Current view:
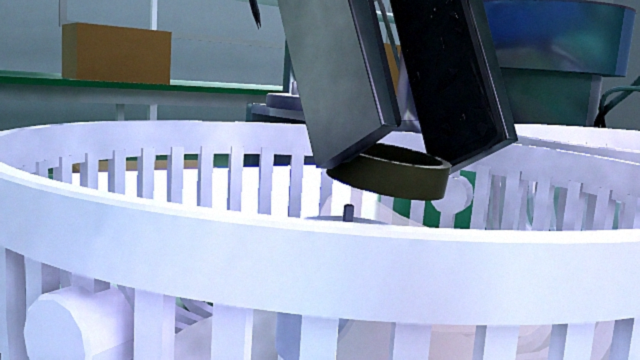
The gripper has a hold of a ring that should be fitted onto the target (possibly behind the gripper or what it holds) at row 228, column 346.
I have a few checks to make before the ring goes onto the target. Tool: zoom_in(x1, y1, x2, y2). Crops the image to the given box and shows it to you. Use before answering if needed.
zoom_in(260, 70, 550, 360)
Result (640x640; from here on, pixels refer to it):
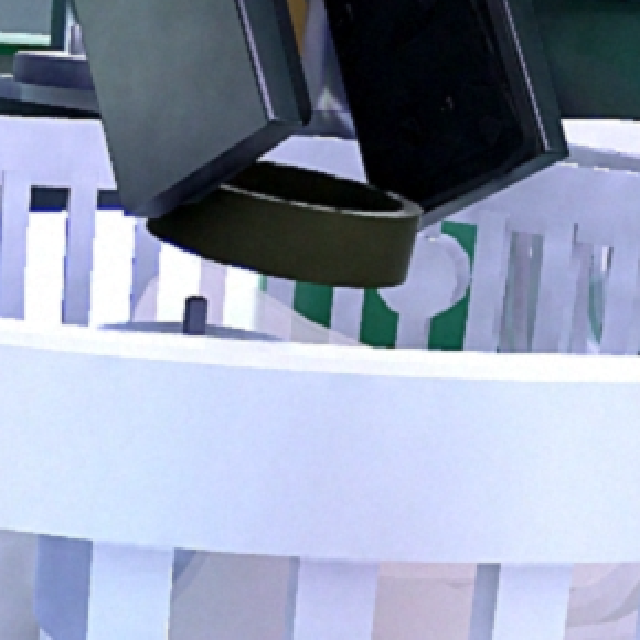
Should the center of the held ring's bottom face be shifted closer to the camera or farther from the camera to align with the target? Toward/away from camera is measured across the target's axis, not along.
Closer
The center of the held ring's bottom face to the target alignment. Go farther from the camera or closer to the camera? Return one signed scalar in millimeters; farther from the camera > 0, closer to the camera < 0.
-4
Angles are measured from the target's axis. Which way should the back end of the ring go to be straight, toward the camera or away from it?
Away from the camera, by 2°.
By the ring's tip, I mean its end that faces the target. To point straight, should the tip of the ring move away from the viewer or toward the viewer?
toward
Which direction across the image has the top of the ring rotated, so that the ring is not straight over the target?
Right
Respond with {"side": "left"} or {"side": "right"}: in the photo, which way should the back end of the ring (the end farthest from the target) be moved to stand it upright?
{"side": "left"}
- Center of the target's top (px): (191, 349)
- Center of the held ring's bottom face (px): (275, 249)
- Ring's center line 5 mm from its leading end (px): (284, 204)
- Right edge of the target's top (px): (329, 361)
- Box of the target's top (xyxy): [56, 320, 329, 385]
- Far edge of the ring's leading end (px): (274, 226)
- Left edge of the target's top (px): (56, 338)
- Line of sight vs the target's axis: 77°
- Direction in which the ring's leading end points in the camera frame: [-0.18, 0.96, 0.20]
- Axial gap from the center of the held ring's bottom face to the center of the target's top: 11 mm
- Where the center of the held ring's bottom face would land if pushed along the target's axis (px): (267, 347)
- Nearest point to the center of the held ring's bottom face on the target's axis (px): (199, 249)
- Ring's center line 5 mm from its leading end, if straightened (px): (279, 203)
